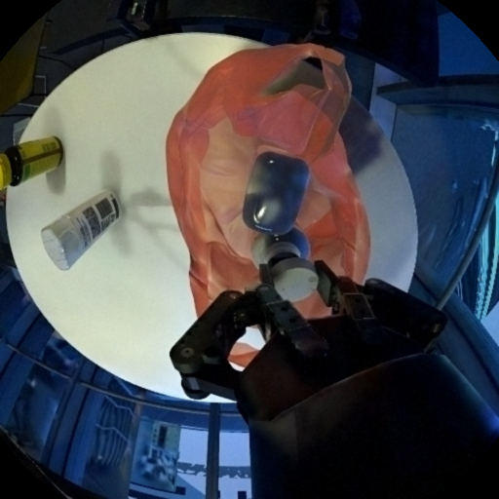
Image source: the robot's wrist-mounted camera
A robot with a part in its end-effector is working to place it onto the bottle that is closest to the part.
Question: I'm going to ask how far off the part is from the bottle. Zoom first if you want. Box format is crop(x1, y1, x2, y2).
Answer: crop(250, 210, 350, 310)
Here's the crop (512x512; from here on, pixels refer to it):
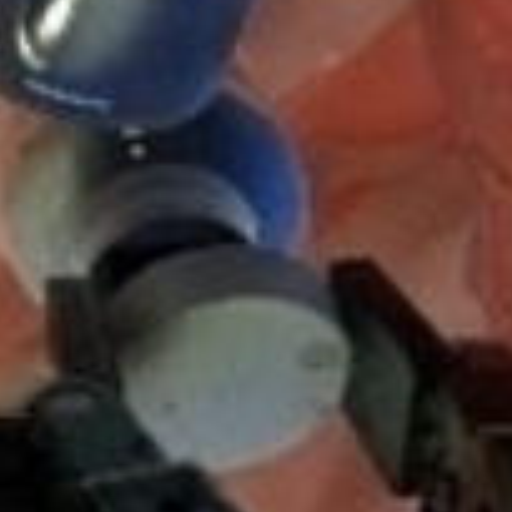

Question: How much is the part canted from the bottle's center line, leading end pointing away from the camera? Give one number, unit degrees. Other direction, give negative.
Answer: -6

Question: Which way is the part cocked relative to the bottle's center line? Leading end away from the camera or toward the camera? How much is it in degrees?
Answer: toward, 6°

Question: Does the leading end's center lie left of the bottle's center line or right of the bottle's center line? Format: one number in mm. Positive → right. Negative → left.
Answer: 3.9

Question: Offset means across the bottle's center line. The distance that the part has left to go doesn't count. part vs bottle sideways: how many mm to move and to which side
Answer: 3.9 mm, left
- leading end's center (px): [212, 340]
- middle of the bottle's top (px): [175, 295]
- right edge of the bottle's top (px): [267, 271]
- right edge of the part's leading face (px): [334, 308]
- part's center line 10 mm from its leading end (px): [224, 387]
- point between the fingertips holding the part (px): [208, 323]
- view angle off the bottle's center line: 38°
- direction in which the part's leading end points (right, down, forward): [-0.04, -0.61, 0.79]
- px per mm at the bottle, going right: 6.1
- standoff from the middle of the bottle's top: 12.9 mm
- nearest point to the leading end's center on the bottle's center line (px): [187, 344]
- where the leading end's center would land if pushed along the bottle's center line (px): [199, 291]
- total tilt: 6°
